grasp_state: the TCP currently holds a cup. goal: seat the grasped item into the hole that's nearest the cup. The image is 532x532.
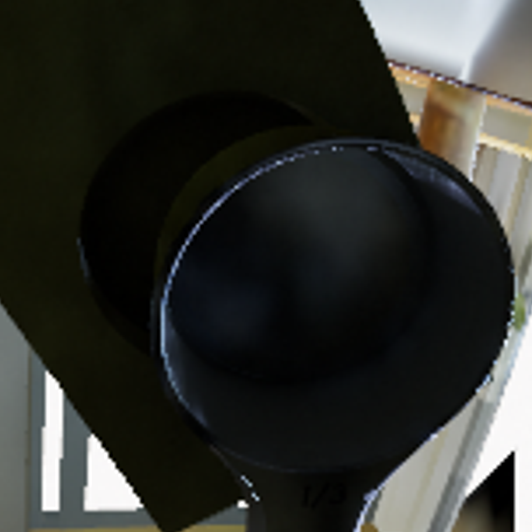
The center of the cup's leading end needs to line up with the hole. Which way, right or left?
left

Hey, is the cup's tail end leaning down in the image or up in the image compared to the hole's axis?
down

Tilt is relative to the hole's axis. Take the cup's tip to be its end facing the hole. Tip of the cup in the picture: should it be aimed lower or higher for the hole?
lower
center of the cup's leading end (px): [300, 263]
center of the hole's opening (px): [234, 239]
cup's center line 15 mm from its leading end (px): [323, 294]
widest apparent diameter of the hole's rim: 301 px
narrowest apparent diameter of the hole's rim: 282 px
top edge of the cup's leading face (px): [314, 124]
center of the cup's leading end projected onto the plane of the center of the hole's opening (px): [285, 248]
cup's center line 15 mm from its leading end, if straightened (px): [323, 287]
